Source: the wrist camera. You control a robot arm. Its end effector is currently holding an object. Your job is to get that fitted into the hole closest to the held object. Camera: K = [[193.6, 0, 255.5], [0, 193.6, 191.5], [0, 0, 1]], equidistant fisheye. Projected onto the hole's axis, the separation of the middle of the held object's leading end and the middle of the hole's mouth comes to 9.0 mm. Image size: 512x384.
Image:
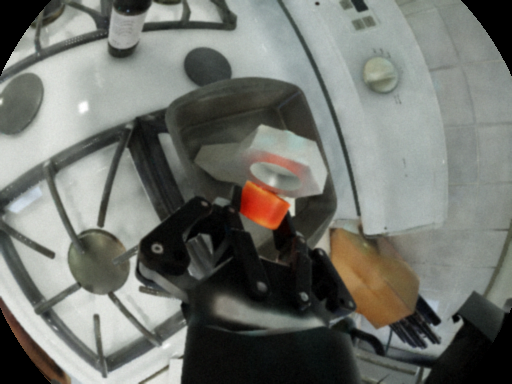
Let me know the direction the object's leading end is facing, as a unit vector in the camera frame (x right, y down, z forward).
[0.49, -0.87, -0.07]
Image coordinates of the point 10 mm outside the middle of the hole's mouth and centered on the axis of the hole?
(271, 188)
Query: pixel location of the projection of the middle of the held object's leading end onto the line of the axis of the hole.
(271, 187)
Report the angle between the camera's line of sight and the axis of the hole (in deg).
66°
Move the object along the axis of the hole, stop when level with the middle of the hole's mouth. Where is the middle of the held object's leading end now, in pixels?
(272, 183)
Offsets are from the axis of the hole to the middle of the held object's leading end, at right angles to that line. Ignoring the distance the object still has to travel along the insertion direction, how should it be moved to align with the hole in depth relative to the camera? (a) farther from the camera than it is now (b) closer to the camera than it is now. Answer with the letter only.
b
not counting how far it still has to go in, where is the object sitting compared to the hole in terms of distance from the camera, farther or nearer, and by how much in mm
farther, 14 mm
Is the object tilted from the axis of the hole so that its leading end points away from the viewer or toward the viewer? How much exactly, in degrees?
Toward, 21°
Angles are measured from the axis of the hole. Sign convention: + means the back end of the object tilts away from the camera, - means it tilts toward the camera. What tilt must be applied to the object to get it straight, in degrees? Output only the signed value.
-21
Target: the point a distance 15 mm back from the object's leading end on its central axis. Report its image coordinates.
(260, 207)
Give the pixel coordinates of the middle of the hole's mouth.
(275, 177)
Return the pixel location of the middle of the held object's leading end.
(269, 192)
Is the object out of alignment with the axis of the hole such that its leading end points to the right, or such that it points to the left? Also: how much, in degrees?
Right, 8°
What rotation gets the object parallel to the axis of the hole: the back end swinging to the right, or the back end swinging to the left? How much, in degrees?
Right, 8°
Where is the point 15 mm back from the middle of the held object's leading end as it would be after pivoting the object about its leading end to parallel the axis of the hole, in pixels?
(263, 208)
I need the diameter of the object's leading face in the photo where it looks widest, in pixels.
50 px
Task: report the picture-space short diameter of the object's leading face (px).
2 px
